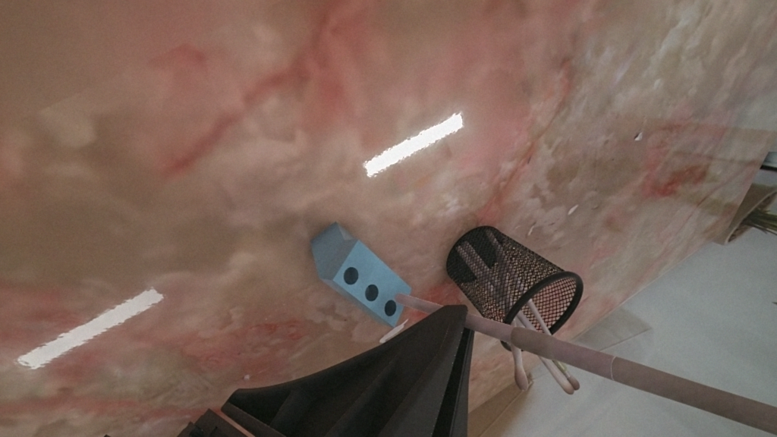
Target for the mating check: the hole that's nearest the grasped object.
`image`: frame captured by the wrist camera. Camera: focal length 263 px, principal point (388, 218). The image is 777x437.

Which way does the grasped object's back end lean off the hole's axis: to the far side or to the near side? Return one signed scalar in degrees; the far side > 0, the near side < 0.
-4
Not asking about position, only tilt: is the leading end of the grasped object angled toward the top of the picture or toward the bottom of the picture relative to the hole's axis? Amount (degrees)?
5 degrees up
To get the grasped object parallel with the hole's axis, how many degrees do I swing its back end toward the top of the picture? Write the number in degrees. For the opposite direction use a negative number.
5
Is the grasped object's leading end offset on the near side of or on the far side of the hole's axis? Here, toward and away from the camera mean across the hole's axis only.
Far side
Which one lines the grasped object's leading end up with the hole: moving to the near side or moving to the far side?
Near side
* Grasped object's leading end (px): (396, 297)
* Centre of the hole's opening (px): (371, 292)
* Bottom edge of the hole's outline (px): (370, 301)
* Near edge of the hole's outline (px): (365, 291)
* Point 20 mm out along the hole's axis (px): (390, 296)
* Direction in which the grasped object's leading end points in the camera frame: [-0.58, 0.05, 0.82]
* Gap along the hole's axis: 20.5 mm
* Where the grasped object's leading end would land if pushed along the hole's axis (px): (376, 293)
